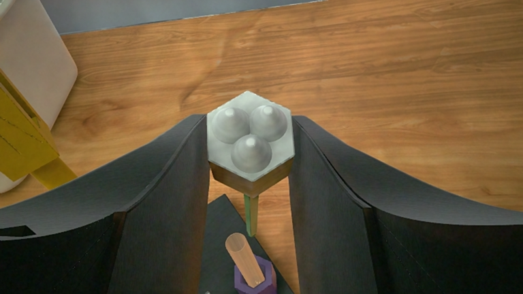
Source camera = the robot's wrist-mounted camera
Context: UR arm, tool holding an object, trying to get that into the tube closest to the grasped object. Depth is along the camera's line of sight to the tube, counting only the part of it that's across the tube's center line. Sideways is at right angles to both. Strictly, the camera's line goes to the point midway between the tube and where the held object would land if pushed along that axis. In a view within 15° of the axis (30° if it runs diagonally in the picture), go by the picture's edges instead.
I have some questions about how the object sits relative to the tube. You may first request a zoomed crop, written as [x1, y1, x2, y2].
[190, 160, 310, 280]
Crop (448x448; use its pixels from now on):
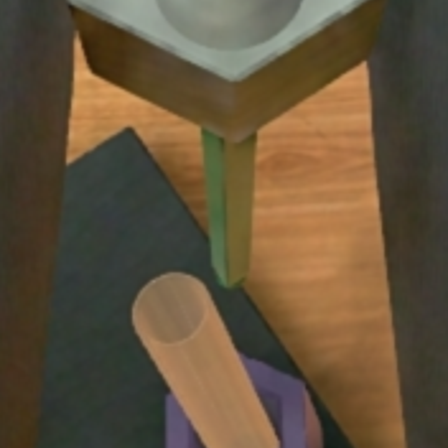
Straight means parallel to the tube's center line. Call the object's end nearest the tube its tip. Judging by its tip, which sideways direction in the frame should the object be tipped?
Right
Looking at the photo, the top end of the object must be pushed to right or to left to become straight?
left
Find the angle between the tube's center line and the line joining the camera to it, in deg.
27
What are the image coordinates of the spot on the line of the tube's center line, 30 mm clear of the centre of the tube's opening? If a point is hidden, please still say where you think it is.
[125, 224]
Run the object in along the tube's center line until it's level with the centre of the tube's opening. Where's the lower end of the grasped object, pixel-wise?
[255, 330]
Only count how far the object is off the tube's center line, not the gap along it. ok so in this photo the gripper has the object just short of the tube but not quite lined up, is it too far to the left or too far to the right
too far to the right
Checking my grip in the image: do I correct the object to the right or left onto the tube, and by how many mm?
Left, 10 mm
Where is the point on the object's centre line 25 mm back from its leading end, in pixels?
[230, 244]
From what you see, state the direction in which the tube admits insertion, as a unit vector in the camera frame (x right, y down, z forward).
[0.17, 0.58, 0.80]
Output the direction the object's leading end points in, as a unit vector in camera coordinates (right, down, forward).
[-0.02, 0.35, 0.94]
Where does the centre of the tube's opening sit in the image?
[171, 310]
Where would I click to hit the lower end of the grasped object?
[231, 274]
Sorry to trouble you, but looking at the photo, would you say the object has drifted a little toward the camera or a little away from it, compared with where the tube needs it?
toward
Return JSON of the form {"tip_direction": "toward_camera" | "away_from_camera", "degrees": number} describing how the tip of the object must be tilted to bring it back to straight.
{"tip_direction": "toward_camera", "degrees": 19}
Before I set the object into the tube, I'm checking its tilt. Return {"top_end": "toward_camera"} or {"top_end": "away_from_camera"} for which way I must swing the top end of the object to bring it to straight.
{"top_end": "away_from_camera"}
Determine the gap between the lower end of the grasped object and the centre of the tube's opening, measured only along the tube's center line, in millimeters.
20
